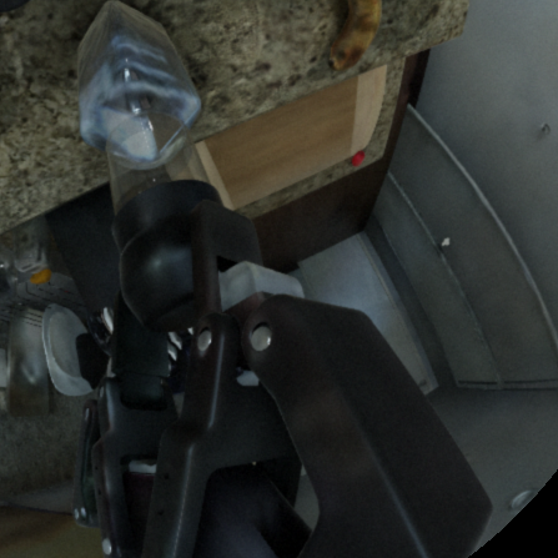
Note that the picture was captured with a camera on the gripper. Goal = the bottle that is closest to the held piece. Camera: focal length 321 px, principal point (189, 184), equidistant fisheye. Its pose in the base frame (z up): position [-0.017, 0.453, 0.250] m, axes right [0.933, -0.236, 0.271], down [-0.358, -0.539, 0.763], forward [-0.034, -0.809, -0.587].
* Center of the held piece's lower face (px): (167, 218)
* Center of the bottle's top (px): (165, 209)
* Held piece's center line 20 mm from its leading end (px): (183, 259)
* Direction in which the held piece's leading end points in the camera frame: [-0.34, -0.73, 0.59]
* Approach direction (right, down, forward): [-0.27, -0.76, 0.59]
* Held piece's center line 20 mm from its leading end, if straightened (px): (179, 260)
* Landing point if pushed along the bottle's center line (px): (164, 206)
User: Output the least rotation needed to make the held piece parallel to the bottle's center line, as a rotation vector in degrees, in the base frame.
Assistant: [0, -4, 0]
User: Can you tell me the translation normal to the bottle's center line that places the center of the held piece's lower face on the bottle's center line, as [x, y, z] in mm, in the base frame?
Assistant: [-0.1, -2.4, 0.0]
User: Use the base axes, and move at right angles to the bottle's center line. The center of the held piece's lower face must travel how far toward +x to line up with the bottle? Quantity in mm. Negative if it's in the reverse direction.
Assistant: 0
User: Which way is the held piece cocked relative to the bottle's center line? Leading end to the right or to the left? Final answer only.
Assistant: Left
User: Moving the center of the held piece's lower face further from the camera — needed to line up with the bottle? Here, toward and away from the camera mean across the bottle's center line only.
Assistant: Yes
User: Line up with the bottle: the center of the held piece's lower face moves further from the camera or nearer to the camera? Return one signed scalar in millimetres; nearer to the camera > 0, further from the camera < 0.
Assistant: -2
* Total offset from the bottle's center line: 2 mm
